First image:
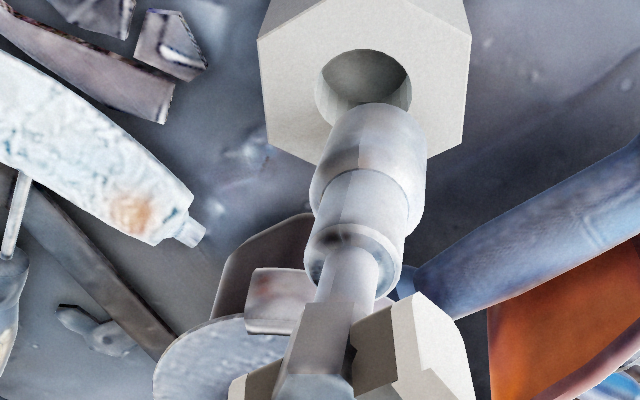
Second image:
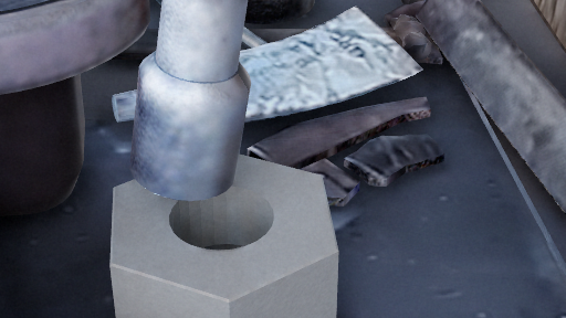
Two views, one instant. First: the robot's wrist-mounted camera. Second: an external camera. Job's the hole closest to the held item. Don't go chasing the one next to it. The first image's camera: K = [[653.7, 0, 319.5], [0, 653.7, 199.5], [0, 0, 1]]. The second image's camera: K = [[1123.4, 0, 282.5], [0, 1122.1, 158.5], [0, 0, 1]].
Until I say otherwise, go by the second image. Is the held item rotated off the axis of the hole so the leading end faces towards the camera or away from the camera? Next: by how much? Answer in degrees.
towards, 1°

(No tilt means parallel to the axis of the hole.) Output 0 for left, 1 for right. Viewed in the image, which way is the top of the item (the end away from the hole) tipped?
1

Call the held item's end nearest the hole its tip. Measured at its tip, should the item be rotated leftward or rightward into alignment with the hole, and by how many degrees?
Rightward, 9°
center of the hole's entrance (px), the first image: [363, 94]
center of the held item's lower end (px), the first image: [377, 148]
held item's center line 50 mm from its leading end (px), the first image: [359, 230]
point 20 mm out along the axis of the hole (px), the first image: [361, 124]
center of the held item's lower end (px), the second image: [182, 171]
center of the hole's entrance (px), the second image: [221, 216]
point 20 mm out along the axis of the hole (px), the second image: [219, 164]
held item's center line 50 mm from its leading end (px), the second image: [201, 25]
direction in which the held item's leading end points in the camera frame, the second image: [-0.16, 0.83, 0.54]
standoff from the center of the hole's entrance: 17.8 mm
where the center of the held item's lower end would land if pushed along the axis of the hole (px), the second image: [185, 217]
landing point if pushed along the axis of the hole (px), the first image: [377, 120]

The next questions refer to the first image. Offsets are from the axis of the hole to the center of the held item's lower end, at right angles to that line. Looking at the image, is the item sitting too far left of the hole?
No

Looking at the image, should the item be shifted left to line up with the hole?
Yes

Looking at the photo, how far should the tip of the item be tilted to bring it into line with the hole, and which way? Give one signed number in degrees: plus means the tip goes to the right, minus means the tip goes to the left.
-5°

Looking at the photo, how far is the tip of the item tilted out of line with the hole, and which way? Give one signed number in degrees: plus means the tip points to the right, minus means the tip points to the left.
5°
